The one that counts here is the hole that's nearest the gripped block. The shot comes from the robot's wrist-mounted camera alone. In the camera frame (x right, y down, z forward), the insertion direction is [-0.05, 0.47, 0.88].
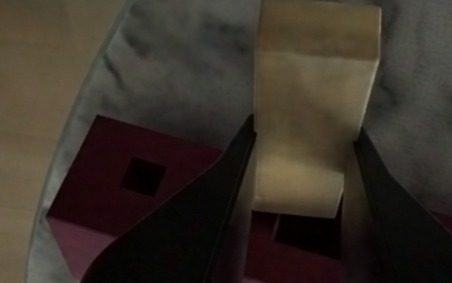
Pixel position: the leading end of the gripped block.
(295, 194)
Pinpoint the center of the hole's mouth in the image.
(320, 229)
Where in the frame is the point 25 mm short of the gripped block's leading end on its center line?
(301, 152)
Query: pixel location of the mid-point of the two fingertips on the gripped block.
(305, 140)
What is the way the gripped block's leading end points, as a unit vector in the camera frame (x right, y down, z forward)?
[0.01, 0.43, 0.90]
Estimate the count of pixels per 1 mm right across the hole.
3.4
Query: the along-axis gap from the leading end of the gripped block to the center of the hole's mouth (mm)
5
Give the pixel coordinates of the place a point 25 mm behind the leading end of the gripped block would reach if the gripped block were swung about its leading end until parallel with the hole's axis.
(306, 149)
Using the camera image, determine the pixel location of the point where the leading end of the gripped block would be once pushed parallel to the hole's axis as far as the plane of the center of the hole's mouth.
(293, 202)
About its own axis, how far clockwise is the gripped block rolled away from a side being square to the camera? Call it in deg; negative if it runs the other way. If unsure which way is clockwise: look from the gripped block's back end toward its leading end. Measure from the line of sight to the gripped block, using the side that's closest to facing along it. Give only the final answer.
-3
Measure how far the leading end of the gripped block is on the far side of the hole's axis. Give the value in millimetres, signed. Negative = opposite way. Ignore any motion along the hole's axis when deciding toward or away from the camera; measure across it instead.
+6
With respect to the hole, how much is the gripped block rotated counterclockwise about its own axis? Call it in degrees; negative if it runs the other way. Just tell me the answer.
+11
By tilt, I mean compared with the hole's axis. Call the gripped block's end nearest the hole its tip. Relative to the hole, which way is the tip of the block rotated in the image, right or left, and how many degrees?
Right, 2 degrees
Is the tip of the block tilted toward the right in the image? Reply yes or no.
yes
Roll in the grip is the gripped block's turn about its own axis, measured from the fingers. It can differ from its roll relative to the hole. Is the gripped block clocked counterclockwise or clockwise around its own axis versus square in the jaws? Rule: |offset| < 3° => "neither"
neither
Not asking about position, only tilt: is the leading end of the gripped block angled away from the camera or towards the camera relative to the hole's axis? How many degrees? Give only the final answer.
3° away
